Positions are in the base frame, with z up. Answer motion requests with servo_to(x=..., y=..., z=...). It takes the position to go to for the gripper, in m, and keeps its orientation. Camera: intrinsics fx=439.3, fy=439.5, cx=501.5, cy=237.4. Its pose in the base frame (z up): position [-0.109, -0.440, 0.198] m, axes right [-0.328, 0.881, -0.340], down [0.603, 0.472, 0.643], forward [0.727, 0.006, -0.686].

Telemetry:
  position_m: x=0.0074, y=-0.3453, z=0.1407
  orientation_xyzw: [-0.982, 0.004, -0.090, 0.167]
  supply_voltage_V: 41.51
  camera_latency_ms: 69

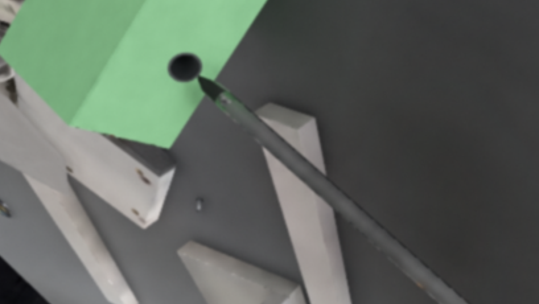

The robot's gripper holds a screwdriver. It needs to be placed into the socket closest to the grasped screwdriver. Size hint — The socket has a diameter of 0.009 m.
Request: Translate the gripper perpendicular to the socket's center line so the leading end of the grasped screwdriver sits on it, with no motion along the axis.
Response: servo_to(x=0.0078, y=-0.3455, z=0.1414)
